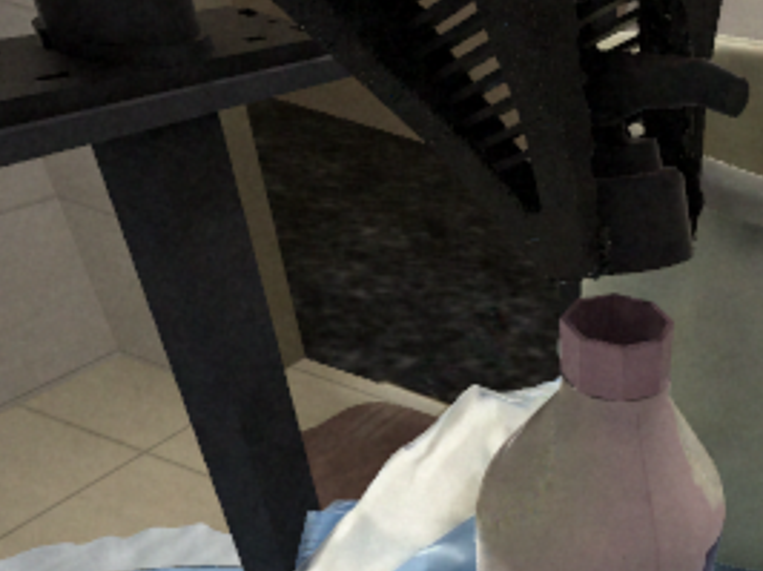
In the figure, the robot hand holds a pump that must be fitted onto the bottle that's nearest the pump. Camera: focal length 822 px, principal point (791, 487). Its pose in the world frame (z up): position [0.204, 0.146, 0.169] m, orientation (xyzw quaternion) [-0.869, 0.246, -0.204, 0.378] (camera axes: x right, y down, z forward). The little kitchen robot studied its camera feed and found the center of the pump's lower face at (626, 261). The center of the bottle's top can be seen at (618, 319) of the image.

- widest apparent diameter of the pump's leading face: 138 px
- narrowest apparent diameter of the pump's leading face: 28 px
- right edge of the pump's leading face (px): (694, 253)
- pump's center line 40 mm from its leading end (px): (594, 62)
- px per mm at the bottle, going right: 4.5
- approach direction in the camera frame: [-0.17, 0.76, 0.63]
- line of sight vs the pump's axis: 79 degrees
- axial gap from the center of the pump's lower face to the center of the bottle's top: 11.2 mm
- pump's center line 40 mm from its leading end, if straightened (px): (635, 70)
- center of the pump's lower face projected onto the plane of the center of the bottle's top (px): (624, 305)
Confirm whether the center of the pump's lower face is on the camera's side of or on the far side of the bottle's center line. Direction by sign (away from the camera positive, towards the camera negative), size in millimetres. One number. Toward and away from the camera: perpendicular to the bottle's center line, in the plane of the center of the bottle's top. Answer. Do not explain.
7.0
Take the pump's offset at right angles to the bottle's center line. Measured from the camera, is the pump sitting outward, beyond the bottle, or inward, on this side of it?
Outward
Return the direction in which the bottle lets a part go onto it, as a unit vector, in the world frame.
[0.00, 0.00, -1.00]
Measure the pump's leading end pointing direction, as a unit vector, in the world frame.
[0.06, -0.31, -0.95]
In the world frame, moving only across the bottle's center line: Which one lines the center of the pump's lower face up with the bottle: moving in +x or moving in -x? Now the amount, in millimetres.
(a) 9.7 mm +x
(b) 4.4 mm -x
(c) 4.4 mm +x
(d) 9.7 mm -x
b
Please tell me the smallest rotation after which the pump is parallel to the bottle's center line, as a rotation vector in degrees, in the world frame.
[18, 4, 0]
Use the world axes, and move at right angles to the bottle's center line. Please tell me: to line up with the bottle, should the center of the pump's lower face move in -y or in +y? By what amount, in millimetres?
-y, 5.6 mm
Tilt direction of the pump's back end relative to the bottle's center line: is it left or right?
left
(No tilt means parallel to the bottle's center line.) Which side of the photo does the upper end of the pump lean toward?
The left.
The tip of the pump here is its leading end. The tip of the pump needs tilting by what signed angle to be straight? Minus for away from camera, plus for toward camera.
-14°
